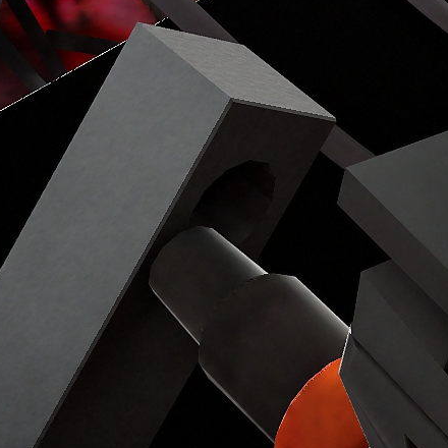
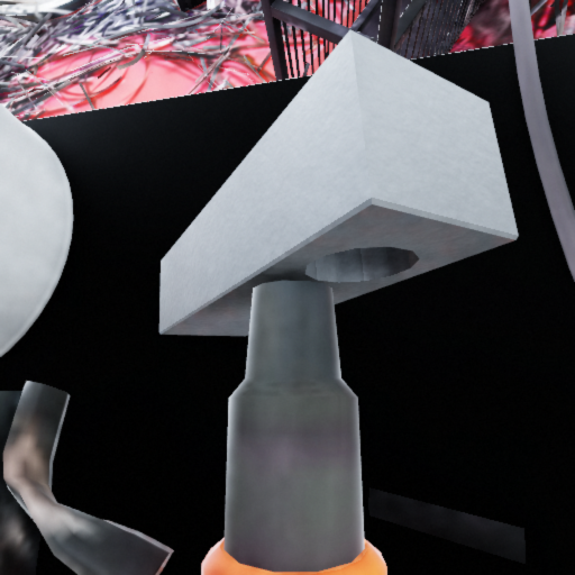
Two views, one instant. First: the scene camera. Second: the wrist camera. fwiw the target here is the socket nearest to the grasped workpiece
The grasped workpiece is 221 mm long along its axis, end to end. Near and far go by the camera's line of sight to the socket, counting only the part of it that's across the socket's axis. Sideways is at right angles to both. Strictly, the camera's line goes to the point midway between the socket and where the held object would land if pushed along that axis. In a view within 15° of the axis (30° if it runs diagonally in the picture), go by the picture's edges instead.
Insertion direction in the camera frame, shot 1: [-0.65, -0.54, 0.53]
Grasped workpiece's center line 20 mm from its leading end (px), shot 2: (293, 410)
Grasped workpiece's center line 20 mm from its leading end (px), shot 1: (259, 335)
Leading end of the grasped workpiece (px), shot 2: (292, 290)
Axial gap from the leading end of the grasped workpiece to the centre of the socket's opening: 2 mm
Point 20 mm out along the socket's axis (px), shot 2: (374, 390)
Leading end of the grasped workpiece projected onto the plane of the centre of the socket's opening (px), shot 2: (291, 277)

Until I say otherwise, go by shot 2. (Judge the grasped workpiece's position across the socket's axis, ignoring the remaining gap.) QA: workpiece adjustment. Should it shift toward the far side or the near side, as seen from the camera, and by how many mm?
Near side, 3 mm
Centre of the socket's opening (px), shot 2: (360, 266)
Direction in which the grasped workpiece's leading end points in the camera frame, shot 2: [0.00, -0.97, 0.25]
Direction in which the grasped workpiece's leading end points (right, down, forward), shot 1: [-0.60, -0.57, 0.56]
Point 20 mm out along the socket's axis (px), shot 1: (313, 277)
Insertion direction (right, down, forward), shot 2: [-0.06, -0.96, 0.26]
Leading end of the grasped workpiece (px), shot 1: (183, 261)

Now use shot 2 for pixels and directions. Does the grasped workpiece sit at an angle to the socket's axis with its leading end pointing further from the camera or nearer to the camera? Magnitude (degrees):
0°
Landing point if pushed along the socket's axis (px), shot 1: (174, 253)
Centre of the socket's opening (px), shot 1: (231, 209)
